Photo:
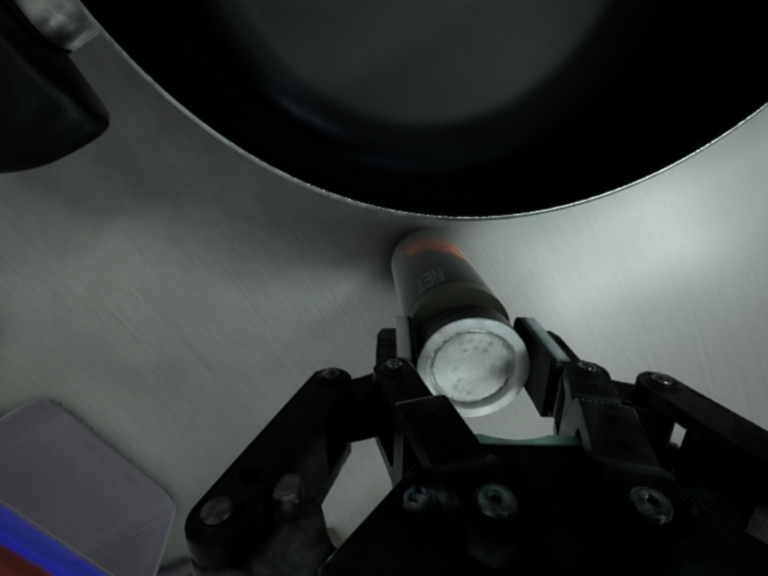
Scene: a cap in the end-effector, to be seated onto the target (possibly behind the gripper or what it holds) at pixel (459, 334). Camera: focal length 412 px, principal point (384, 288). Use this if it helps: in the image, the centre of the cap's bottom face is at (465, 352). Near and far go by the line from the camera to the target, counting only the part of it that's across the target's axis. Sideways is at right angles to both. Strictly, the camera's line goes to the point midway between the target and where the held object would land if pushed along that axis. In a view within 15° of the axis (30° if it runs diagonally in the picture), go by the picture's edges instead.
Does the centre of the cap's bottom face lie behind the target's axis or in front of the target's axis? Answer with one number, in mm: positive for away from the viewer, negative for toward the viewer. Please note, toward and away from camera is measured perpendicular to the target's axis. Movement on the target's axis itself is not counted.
5

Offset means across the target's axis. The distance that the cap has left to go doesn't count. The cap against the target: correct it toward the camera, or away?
toward the camera

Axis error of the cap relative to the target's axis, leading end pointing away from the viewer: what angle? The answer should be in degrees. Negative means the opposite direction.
2.3
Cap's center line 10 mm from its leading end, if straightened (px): (471, 367)
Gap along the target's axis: 5 mm
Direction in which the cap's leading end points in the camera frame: [-0.01, -0.35, 0.94]
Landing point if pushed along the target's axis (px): (462, 346)
